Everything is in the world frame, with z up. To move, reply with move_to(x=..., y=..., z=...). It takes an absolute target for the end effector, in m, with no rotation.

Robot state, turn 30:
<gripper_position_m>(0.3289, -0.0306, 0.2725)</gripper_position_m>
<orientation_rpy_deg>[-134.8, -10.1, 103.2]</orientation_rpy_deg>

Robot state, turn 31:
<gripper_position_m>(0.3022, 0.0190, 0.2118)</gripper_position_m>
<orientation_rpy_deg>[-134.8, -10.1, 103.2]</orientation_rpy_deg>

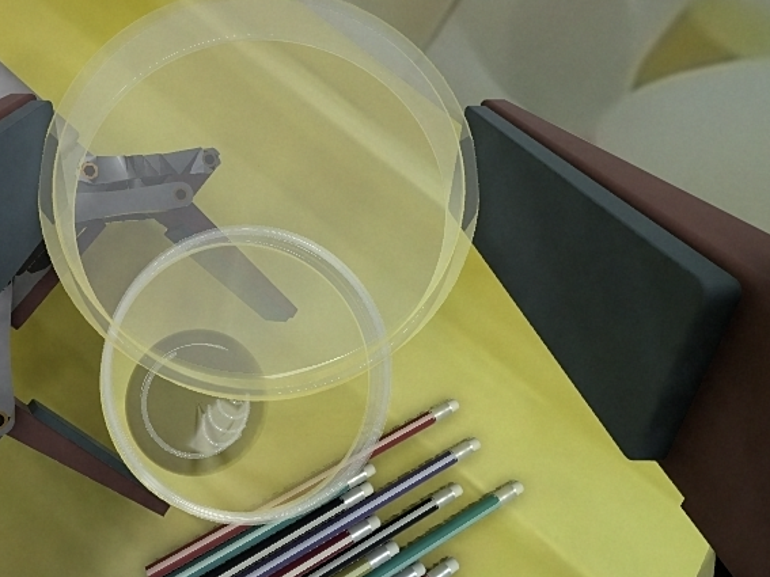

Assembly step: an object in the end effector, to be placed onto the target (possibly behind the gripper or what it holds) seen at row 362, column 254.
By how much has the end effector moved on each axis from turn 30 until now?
(-0.0267, 0.0496, -0.0607)
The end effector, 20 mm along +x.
move_to(x=0.3222, y=0.0190, z=0.2118)
